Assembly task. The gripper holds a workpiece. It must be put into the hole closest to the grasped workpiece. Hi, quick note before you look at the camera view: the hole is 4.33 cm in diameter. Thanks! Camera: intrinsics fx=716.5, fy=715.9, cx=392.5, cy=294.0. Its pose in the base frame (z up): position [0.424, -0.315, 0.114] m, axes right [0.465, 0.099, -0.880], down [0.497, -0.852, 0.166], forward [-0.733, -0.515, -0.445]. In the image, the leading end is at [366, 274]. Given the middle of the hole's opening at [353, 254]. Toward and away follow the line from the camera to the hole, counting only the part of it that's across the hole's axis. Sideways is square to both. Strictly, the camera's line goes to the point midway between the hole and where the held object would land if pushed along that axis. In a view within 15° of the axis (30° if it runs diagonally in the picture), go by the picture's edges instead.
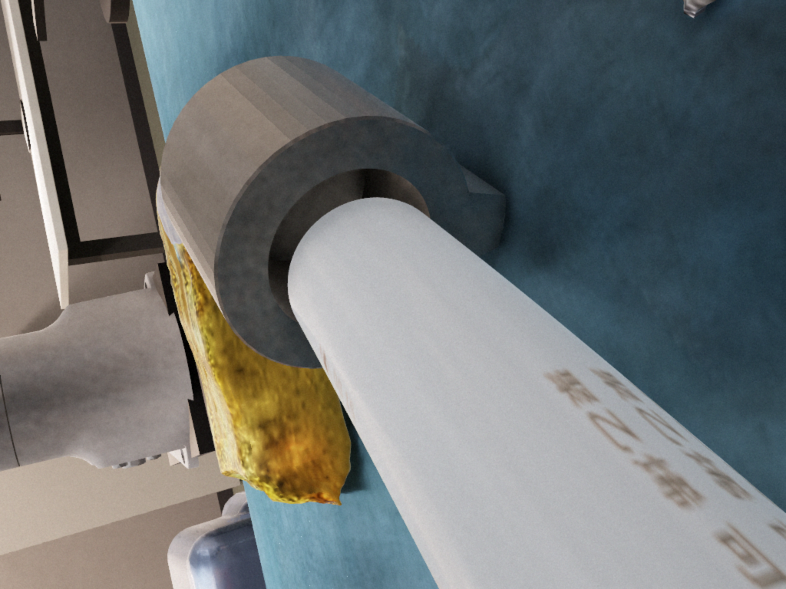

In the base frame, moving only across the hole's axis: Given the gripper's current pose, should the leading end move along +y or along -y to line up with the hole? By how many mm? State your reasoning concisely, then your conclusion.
Move right ≈ 0.9 mm, along [0.00, 0.65, -0.76]
Move farther from the camera ≈ -1.8 mm, along [0.00, -0.76, -0.65]
y: 0.9 × 0.65 + -1.8 × -0.76 = 2.0 mm
Answer: 2.0 mm +y
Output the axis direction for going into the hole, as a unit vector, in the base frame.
[-1.00, 0.00, 0.00]
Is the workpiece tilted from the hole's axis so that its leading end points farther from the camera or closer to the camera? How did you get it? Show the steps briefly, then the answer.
If it were straight, the workpiece would be seen about 40° from end-on
It's seen about 30° from end-on
Its back end leans 40 - 30 = 10° closer to the camera, so its leading end points farther from the camera
Answer: Farther
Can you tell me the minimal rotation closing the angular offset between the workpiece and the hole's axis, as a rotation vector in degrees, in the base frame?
[0, 8, -7]
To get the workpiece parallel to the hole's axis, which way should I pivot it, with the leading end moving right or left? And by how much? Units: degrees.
2 degrees left
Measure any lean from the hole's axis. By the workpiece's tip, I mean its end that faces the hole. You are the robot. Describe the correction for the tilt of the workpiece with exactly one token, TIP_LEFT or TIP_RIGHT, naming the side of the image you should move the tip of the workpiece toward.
TIP_LEFT
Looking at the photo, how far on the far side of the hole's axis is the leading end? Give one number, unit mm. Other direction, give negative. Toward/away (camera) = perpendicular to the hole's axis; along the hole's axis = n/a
1.8
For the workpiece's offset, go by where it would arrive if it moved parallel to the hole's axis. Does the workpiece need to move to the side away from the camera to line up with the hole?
No
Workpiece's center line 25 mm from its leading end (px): [404, 321]
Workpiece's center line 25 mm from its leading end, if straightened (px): [419, 331]
